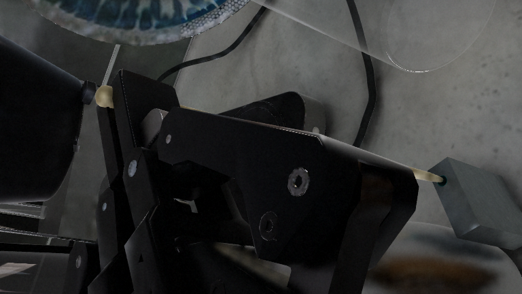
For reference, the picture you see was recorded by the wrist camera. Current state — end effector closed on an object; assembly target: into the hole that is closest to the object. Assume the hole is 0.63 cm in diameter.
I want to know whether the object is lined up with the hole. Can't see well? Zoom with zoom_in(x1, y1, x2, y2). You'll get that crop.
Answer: zoom_in(390, 140, 490, 240)
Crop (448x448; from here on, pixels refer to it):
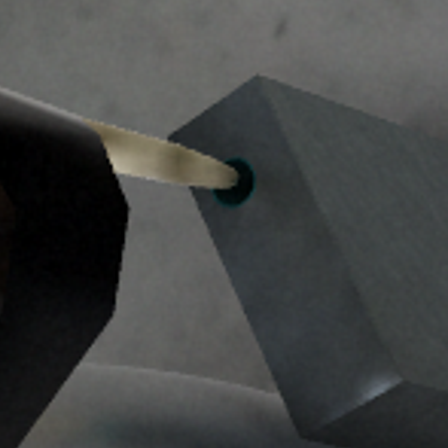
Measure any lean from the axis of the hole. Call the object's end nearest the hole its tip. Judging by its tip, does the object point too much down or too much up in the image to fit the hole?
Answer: up
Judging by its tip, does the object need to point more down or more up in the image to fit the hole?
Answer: down
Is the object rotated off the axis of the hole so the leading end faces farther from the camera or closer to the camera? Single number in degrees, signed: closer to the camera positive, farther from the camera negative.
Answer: -8
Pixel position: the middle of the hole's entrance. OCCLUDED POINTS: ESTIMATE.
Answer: (233, 182)
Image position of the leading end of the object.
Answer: (232, 178)
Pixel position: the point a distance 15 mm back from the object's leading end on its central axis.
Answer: (175, 164)
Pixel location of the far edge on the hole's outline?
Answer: (214, 176)
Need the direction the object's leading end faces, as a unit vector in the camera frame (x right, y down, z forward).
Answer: [0.73, 0.16, 0.67]
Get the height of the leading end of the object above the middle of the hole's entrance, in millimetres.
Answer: 0.7
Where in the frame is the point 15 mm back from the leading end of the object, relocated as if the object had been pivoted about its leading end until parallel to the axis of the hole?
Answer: (162, 156)
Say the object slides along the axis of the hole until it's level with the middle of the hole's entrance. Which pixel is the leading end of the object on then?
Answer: (235, 179)
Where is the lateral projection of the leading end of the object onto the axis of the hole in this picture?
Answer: (230, 181)
